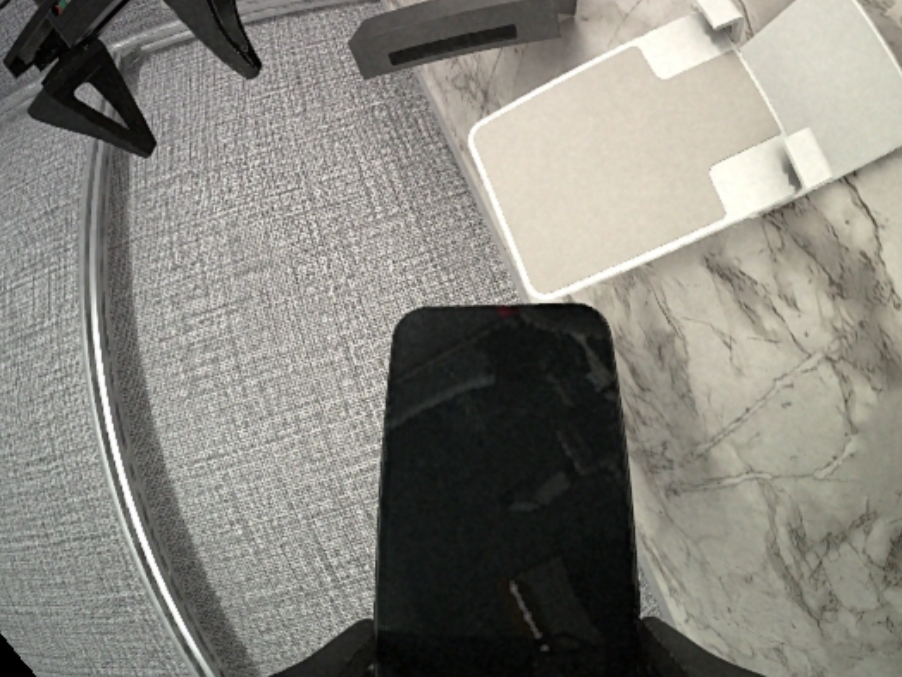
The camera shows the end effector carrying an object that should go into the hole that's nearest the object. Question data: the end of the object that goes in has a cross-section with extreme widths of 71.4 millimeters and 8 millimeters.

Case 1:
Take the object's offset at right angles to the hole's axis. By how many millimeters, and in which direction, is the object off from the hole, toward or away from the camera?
25.2 mm away from the camera

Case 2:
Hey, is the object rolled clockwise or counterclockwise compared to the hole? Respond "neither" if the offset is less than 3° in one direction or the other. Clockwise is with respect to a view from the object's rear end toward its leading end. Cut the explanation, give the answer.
clockwise

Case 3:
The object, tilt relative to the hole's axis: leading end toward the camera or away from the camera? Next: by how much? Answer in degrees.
toward, 0.9°

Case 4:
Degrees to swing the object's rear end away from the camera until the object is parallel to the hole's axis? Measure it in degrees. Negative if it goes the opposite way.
-0.9
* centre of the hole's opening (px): (451, 44)
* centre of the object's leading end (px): (500, 308)
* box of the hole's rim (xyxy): [388, 25, 517, 63]
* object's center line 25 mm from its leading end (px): (502, 378)
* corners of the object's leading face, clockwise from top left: (413, 304), (588, 299), (584, 311), (417, 315)
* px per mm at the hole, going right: 1.8
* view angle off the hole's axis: 24.3°
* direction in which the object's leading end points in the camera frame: [-0.01, -0.81, 0.58]
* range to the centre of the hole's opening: 23.9 cm
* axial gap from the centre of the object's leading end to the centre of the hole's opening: 145.5 mm
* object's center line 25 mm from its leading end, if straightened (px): (501, 377)
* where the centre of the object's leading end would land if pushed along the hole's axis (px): (497, 86)
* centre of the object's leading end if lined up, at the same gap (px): (414, 259)
